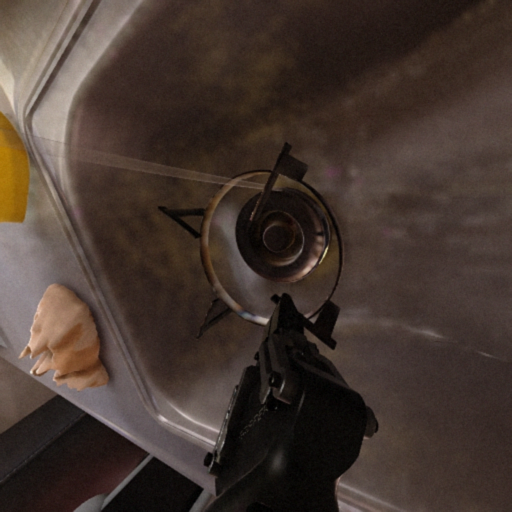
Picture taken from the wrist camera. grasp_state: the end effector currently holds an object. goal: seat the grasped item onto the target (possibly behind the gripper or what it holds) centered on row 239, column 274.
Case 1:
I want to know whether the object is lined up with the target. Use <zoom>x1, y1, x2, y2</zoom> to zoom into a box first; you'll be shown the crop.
<zoom>150, 110, 390, 350</zoom>
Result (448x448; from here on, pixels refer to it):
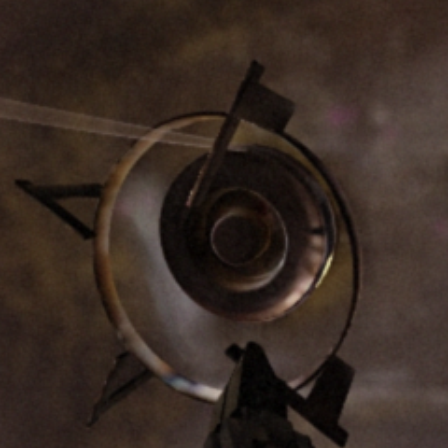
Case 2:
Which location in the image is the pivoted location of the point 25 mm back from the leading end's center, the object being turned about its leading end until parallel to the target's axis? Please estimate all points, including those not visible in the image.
[193, 277]
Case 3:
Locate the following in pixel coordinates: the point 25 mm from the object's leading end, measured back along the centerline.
[192, 273]
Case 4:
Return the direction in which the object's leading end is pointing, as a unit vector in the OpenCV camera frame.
[0.50, -0.21, 0.84]
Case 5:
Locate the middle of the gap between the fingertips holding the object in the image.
[250, 344]
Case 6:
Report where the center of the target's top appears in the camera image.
[232, 241]
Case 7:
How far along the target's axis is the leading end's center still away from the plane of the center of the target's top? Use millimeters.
Hard to tell at this size: roughly 34 to 65 mm. A closer look would settle it.
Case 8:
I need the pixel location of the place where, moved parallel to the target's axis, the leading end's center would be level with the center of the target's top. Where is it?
[242, 244]
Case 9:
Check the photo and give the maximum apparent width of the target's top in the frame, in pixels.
142
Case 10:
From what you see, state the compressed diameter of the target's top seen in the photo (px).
127
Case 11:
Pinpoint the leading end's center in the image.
[211, 265]
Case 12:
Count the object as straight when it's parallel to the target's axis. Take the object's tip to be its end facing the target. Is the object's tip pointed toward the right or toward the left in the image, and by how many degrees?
Toward the right, 2°
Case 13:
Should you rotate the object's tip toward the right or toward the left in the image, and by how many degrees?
Toward the left, 2°
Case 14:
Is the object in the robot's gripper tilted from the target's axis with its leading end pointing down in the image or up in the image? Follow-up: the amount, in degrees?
5° down
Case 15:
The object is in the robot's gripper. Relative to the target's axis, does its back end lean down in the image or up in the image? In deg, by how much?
5° up
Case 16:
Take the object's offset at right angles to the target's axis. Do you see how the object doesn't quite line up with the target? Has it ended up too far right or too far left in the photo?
It's ended up too far right.
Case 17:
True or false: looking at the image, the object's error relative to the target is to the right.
True
